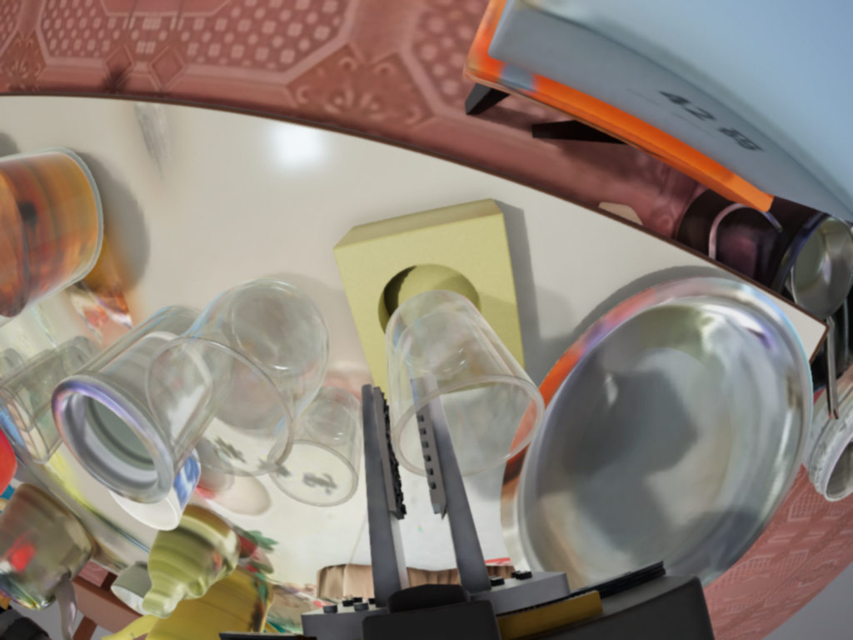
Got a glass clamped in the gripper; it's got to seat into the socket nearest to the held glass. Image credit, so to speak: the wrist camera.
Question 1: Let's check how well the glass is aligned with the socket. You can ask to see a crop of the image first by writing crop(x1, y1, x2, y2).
crop(290, 240, 530, 480)
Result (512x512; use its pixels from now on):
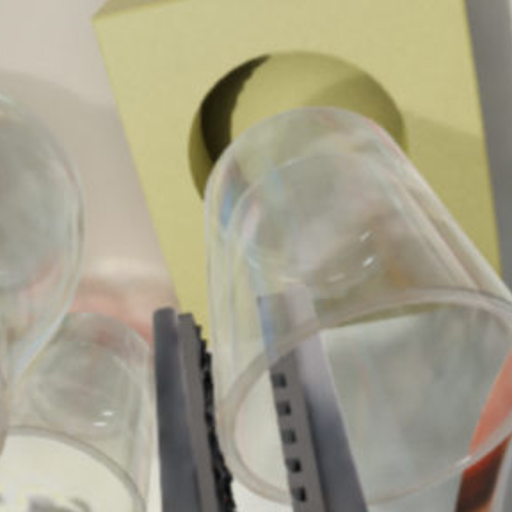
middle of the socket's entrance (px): (298, 156)
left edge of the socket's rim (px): (187, 148)
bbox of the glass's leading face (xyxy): [203, 103, 400, 265]
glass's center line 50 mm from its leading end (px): (379, 393)
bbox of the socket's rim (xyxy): [188, 50, 409, 252]
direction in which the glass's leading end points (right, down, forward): [-0.21, -0.58, 0.79]
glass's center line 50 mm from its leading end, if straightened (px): (293, 348)
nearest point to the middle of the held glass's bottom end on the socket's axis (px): (297, 172)
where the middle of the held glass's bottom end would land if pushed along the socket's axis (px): (305, 173)
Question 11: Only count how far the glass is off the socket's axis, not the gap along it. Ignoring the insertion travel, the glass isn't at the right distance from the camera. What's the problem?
It's too far from the camera.
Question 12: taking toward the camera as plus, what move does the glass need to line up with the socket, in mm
+3.5 mm
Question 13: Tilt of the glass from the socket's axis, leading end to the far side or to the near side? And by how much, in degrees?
near side, 11°
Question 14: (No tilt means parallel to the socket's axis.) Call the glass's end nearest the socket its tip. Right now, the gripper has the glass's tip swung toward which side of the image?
Left
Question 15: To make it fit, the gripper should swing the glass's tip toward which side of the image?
Right
